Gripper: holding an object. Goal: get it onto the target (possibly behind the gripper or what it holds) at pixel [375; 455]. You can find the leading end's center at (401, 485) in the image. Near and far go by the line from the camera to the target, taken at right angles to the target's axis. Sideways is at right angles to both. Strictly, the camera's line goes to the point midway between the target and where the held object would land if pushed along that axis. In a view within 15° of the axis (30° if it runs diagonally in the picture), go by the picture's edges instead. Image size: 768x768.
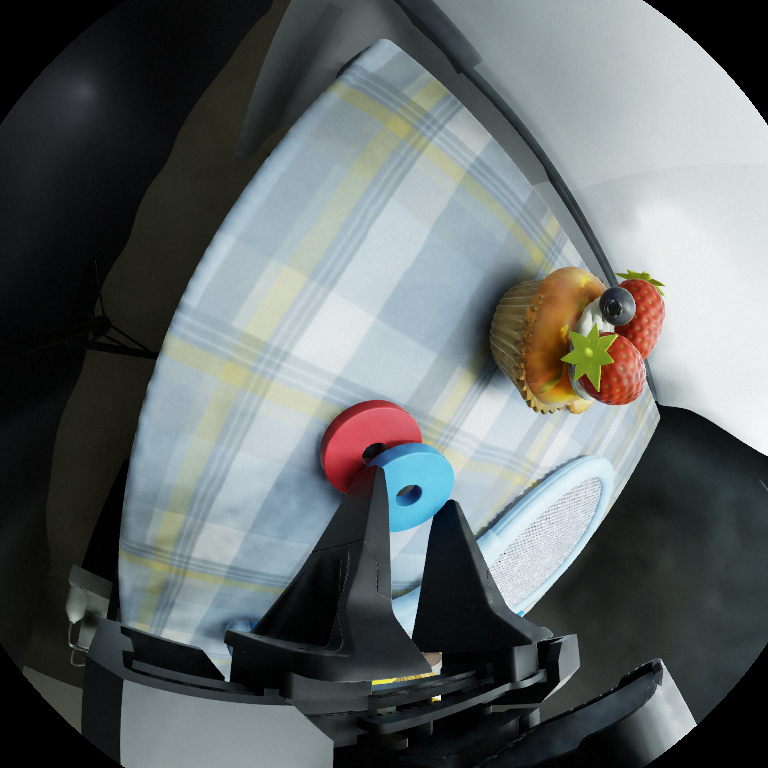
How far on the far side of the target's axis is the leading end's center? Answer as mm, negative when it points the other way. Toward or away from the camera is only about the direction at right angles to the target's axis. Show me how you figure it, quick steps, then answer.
Leading end at (401, 485), target at (375, 455)
Gap along the axis ≈ 5.0 mm
Pushed straight on, it lands at (397, 478)
Its miss has a component of 31.0 px away from the camera
Scale that way ≈ 1.7 px/mm
Offset = 31.0 / 1.7 = 18.2 mm
Answer: +18.2
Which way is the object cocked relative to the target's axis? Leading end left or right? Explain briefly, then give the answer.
Leading end at (401, 485)
10 mm back along its center line: (411, 499)
If it were straight, that would be at (412, 498)
The difference has a component of 1.4 px left
At about 2.42 px/mm, that's 1.4 / 2.42 = 0.6 mm
Its tail end leans asin(0.6 / 10) = 3° that way, so its leading end points right
Answer: Right
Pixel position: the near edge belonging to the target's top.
(348, 418)
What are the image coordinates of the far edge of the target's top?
(398, 485)
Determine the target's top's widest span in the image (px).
106 px
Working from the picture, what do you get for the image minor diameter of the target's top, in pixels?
82 px
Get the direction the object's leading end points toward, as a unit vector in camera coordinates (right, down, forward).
[-0.34, -0.36, 0.87]
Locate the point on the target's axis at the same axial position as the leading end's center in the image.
(380, 462)
